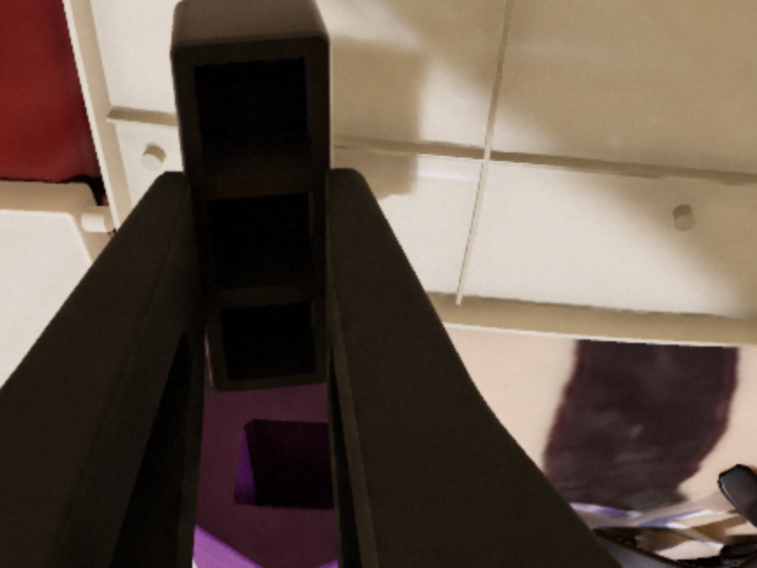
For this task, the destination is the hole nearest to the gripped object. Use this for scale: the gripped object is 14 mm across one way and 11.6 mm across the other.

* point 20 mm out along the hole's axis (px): (292, 397)
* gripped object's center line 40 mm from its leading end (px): (249, 52)
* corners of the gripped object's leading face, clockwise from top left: (210, 327), (320, 317), (333, 384), (212, 395)
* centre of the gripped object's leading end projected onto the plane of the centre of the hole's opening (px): (281, 475)

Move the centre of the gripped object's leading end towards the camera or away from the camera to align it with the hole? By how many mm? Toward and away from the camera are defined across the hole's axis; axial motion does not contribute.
away, 1.9 mm

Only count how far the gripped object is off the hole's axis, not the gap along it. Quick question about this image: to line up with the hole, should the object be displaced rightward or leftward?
It should be displaced rightward.
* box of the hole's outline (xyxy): [232, 418, 357, 510]
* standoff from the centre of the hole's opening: 33.2 mm

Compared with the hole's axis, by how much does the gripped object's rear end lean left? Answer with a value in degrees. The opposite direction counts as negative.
-1
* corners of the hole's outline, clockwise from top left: (245, 418), (357, 423), (353, 510), (232, 503)

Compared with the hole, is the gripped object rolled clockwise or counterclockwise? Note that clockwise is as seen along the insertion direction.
counterclockwise

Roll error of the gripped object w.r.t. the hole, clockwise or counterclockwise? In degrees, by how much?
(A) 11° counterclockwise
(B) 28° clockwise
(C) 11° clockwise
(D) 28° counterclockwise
A

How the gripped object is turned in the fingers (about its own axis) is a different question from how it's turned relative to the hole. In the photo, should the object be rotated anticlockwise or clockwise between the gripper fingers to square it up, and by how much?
It should be rotated 7° clockwise between the fingers.

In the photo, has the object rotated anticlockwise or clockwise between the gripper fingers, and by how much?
It has rotated 7° anticlockwise between the fingers.
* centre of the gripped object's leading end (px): (268, 355)

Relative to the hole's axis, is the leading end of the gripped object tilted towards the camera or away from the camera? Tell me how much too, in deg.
towards, 8°

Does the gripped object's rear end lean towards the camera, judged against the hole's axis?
no
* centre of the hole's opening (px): (297, 463)
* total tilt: 8°
